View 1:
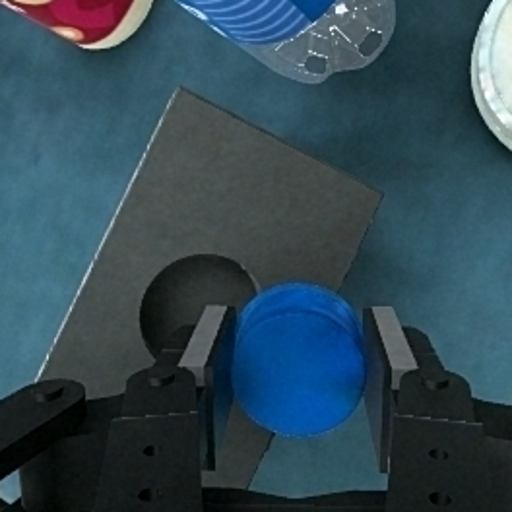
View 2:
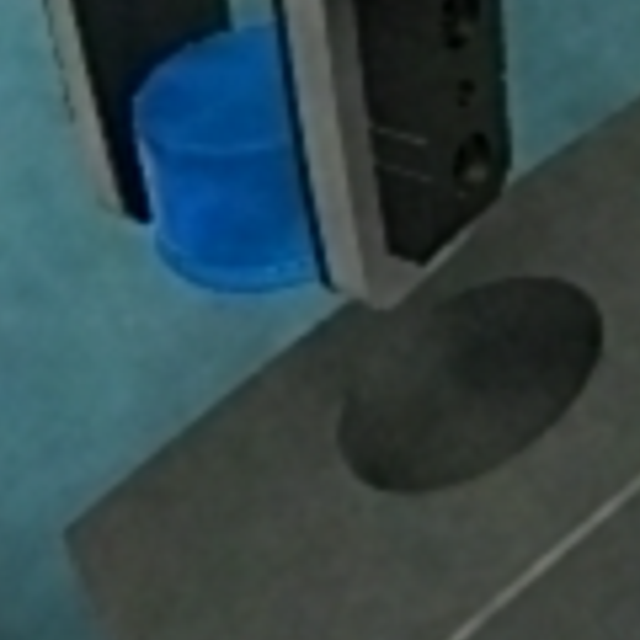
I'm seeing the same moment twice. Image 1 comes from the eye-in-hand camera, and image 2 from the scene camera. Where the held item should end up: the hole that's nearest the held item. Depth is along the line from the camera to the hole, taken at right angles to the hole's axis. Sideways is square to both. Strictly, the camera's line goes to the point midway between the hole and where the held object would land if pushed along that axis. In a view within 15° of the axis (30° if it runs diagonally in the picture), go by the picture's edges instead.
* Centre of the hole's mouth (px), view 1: x=204, y=317
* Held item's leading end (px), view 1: x=298, y=344
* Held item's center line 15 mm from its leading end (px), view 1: x=298, y=372
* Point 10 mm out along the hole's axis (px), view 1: x=209, y=325
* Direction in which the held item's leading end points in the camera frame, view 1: [0.02, -0.24, 0.97]
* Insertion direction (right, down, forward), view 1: [-0.25, -0.08, 0.96]
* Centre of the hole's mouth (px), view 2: x=466, y=376
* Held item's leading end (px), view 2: x=285, y=212
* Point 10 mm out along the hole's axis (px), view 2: x=426, y=309
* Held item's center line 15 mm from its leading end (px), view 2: x=263, y=95
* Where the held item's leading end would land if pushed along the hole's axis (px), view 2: x=363, y=343
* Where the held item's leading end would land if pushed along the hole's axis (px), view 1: x=278, y=325
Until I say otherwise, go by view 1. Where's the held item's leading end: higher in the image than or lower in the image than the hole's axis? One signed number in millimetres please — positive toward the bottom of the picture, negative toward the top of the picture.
3.6
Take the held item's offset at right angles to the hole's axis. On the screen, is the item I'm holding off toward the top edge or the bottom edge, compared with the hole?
bottom
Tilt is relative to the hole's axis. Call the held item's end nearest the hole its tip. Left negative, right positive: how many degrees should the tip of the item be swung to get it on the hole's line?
-15.8°
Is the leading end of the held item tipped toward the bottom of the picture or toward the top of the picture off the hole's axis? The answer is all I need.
Up
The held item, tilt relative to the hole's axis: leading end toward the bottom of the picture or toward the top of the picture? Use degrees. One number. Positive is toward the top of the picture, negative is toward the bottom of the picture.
9.2
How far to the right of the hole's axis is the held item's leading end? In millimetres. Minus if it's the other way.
20.6
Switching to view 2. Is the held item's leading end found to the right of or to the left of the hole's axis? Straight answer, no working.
Left
